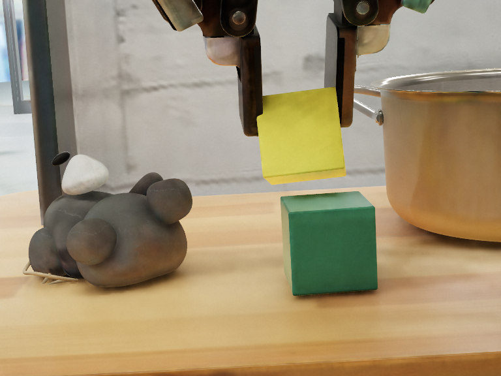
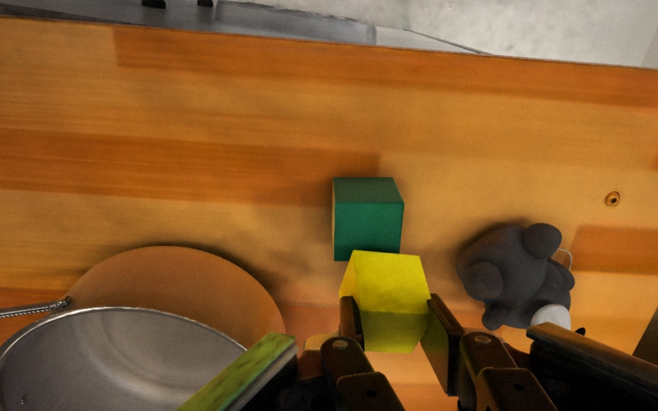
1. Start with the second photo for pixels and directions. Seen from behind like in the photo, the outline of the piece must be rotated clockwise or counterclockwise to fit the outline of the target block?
counterclockwise
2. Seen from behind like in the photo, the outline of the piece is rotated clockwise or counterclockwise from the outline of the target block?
clockwise
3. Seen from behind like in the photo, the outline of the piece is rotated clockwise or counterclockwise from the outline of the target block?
clockwise
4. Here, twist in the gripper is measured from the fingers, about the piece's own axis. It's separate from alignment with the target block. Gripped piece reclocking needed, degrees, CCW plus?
+10°
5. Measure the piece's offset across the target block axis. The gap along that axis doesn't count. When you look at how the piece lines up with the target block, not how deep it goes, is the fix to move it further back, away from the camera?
No
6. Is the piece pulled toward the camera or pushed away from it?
pushed
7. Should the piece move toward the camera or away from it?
toward
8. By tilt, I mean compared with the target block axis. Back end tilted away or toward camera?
away
